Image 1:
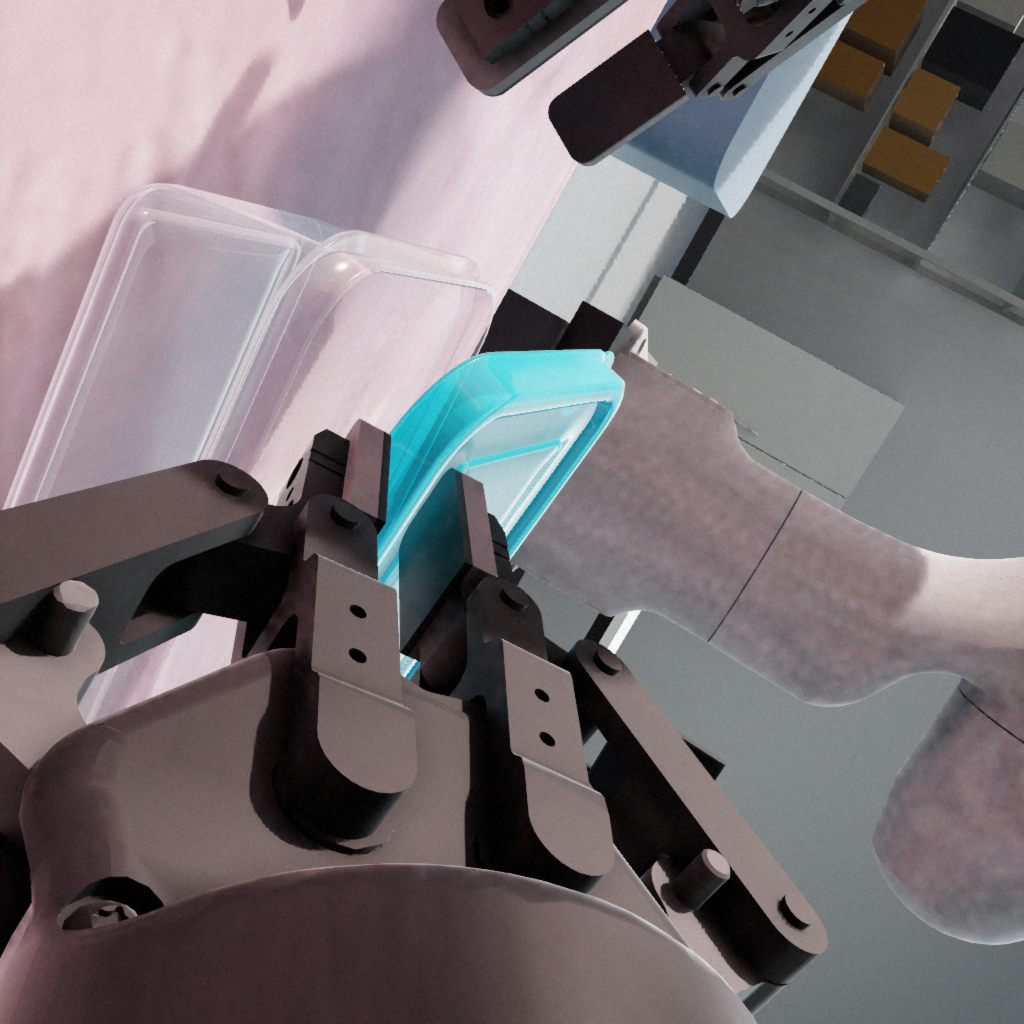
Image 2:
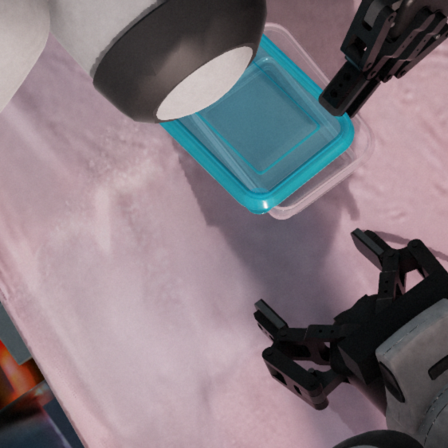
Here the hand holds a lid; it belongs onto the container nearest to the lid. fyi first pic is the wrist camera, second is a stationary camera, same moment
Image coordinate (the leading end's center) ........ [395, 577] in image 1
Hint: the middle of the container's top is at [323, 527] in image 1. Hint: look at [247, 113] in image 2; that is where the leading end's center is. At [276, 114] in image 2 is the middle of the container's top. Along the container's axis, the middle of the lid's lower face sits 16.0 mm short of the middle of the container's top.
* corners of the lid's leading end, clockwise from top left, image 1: [439, 353], [623, 348], [370, 703], [125, 849]
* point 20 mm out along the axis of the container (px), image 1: [390, 570]
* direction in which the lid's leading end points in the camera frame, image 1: [-0.74, -0.64, 0.23]
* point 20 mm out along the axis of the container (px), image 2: [277, 105]
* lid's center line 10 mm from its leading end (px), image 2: [247, 107]
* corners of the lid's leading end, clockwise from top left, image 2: [129, 93], [237, 11], [366, 133], [257, 221]
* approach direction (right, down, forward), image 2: [-0.03, 0.29, 0.96]
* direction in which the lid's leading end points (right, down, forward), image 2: [-0.01, 0.45, 0.89]
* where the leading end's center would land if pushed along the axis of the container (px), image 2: [247, 121]
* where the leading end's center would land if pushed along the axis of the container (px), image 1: [345, 545]
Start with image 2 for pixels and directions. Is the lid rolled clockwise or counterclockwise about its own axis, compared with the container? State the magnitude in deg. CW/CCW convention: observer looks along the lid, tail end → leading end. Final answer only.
4.2 degrees counterclockwise
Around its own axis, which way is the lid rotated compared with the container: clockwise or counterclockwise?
counterclockwise
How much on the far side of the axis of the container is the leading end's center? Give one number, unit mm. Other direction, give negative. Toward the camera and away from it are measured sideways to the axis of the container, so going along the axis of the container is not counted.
-6.4
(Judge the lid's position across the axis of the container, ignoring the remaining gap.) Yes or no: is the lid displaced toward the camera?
Yes
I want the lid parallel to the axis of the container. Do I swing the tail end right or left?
right
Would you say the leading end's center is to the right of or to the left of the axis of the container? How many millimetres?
22.1 mm left
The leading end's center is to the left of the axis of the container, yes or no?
yes
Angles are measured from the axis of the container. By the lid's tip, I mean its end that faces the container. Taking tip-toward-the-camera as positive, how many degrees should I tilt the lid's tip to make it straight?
-9.4 degrees
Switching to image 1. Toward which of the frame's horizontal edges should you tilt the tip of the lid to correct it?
Toward the bottom edge
